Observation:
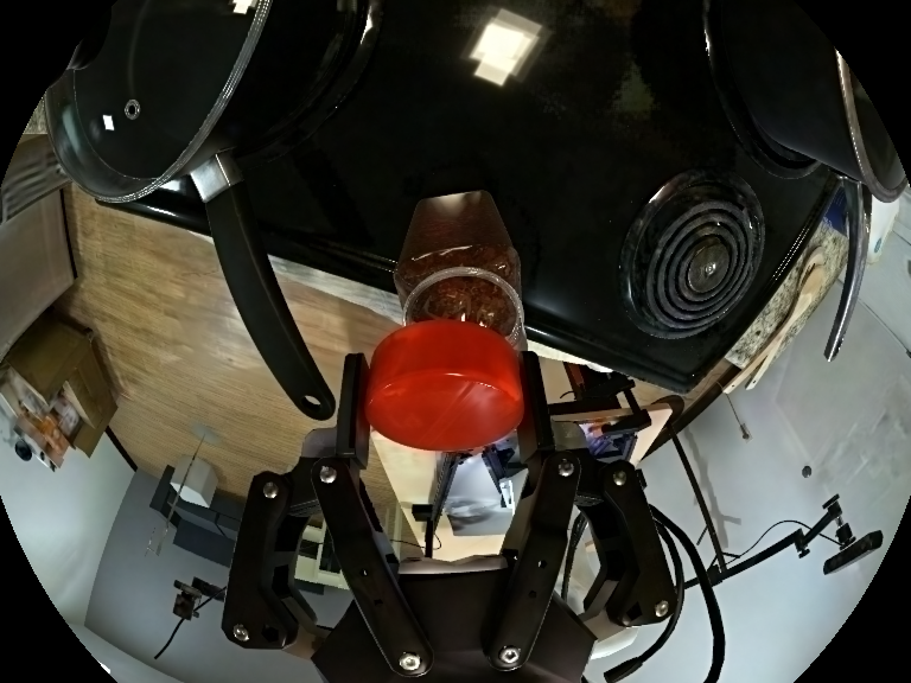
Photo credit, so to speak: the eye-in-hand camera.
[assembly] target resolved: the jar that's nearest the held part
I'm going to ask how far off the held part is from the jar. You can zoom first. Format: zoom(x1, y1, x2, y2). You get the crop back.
zoom(320, 200, 590, 470)
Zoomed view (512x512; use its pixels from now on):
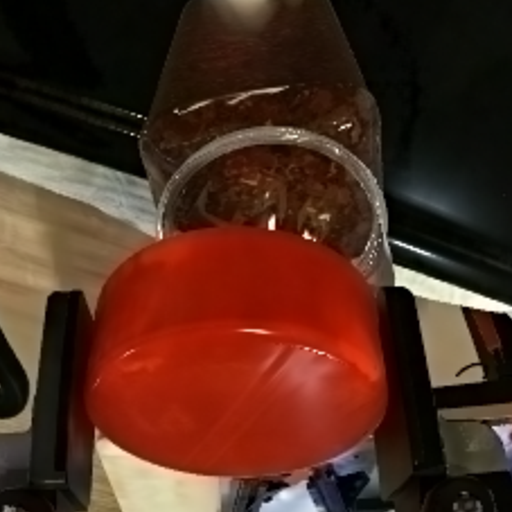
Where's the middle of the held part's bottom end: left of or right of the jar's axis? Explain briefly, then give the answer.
Leading end at [235, 325], jar at [274, 295]
Gap along the axis ≈ 7.1 mm
Pushed straight on, it lands at [236, 301]
Its miss has a component of 38.7 px left
Scale that way ≈ 4.81 px/mm
Offset = 38.7 / 4.81 = 8.0 mm
Final answer: Left
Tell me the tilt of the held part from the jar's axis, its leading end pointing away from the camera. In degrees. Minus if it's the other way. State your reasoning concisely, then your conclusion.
If it were straight, the held part would be seen about 45° from end-on
It's seen about 53° from end-on
Its back end leans 53 - 45 = 8° away from the camera, so its leading end points toward the camera
Final answer: -8
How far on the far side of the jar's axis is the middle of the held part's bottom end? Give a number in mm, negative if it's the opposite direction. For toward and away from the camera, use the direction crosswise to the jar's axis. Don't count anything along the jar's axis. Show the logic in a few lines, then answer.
Leading end at [235, 325], jar at [274, 295]
Gap along the axis ≈ 7.1 mm
Pushed straight on, it lands at [236, 301]
Its miss has a component of 6.2 px away from the camera
Scale that way ≈ 3.56 px/mm
Offset = 6.2 / 3.56 = 1.7 mm
Final answer: 1.7
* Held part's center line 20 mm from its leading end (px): [235, 413]
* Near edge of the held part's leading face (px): [230, 223]
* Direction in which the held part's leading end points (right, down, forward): [-0.02, -0.74, 0.67]
